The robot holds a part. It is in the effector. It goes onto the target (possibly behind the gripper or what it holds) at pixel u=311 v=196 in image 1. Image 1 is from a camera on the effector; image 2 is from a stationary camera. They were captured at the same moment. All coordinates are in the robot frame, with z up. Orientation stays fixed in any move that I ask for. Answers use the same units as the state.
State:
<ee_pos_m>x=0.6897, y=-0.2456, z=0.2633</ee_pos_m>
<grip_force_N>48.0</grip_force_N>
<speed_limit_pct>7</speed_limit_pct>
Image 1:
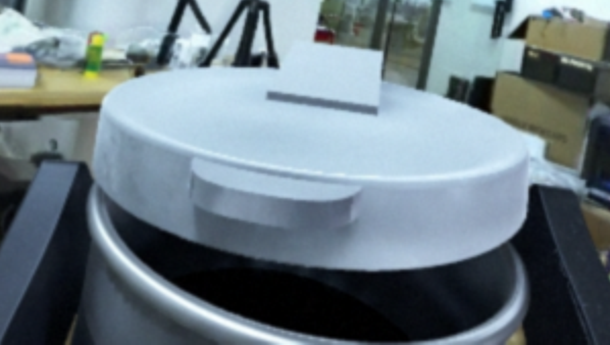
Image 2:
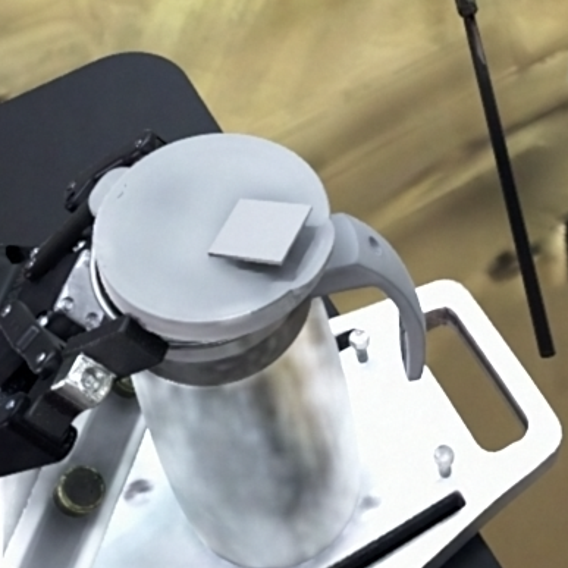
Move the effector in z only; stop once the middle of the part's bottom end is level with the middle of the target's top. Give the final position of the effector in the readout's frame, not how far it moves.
x=0.6897, y=-0.2456, z=0.2588
